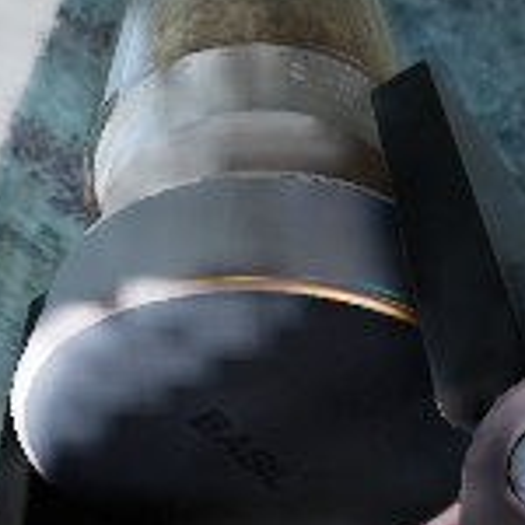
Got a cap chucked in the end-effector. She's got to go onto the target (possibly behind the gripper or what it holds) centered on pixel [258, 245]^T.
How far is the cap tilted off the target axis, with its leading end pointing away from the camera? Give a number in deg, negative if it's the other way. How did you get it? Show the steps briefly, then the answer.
If it were straight, the cap would be seen about 53° from end-on
It's seen about 47° from end-on
Its back end leans 53 - 47 = 6° toward the camera, so its leading end points away from the camera
Final answer: +6
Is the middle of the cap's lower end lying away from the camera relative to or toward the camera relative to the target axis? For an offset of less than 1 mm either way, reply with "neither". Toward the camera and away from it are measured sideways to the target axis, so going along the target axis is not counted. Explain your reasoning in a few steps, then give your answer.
Leading end at [265, 346], target at [258, 245]
Gap along the axis ≈ 14.3 mm
Pushed straight on, it lands at [262, 247]
Its miss has a component of 1.9 px away from the camera
Scale that way ≈ 6.02 px/mm
Offset = 1.9 / 6.02 = 0.3 mm
Final answer: neither
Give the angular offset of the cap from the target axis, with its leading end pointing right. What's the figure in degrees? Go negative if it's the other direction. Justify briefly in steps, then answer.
Leading end at [265, 346]
10 mm back along its center line: [263, 423]
If it were straight, that would be at [267, 429]
The difference has a component of 3.8 px left
At about 10.76 px/mm, that's 3.8 / 10.76 = 0.4 mm
Its back end leans asin(0.4 / 10) = 2° that way, so its leading end points right
Final answer: +2
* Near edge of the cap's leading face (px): [261, 165]
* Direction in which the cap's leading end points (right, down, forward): [0.03, -0.47, 0.88]
